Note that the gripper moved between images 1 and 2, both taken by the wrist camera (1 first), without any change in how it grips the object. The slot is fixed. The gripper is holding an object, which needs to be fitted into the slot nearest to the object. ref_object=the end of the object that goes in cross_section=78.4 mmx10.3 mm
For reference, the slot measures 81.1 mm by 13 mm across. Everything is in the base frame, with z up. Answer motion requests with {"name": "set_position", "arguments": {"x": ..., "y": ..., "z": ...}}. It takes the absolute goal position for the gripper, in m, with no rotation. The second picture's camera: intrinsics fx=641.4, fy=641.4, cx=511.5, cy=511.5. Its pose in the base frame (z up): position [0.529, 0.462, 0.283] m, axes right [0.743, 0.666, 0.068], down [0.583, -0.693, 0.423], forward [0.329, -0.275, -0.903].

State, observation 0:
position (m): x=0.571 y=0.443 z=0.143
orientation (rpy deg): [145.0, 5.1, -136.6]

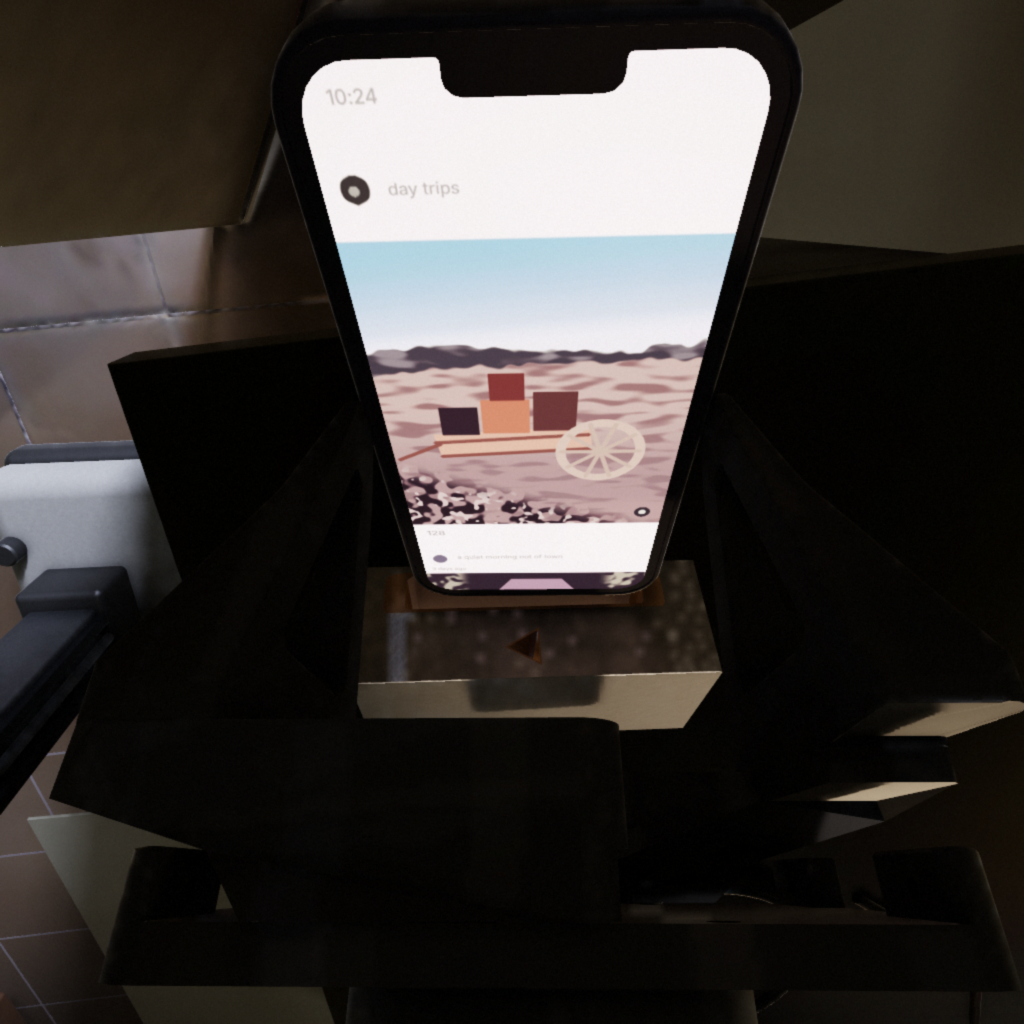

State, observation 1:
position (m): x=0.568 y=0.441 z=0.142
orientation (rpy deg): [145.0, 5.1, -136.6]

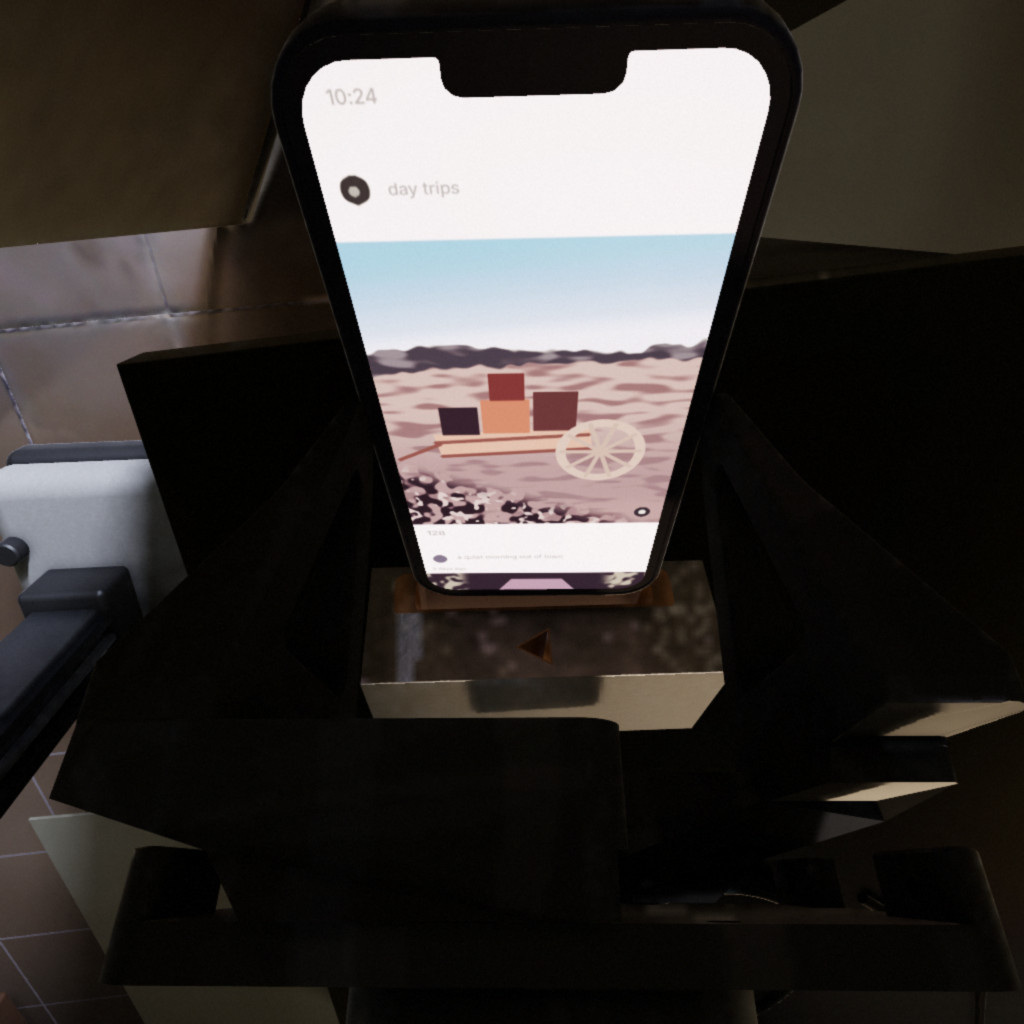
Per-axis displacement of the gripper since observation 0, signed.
x=-0.003 y=-0.002 z=-0.001
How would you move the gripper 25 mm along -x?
{"name": "set_position", "arguments": {"x": 0.543, "y": 0.441, "z": 0.142}}
